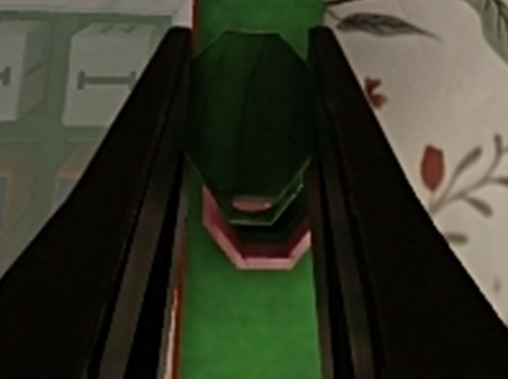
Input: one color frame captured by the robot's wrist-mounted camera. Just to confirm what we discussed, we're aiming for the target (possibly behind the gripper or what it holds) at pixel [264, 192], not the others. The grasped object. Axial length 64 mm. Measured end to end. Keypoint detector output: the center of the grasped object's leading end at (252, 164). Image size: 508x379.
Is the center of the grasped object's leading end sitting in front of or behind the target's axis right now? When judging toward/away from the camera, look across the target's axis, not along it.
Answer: in front
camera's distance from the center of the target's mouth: 17.9 cm
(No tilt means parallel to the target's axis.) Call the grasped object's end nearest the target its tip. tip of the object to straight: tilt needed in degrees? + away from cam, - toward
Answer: -25°
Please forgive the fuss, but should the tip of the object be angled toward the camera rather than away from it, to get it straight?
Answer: Yes
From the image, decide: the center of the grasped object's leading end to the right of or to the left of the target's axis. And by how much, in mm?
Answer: 2.2 mm left
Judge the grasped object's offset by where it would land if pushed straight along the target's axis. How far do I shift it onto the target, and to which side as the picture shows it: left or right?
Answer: 2.2 mm to the right
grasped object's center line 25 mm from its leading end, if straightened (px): (257, 215)
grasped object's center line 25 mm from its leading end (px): (251, 147)
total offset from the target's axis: 11.6 mm
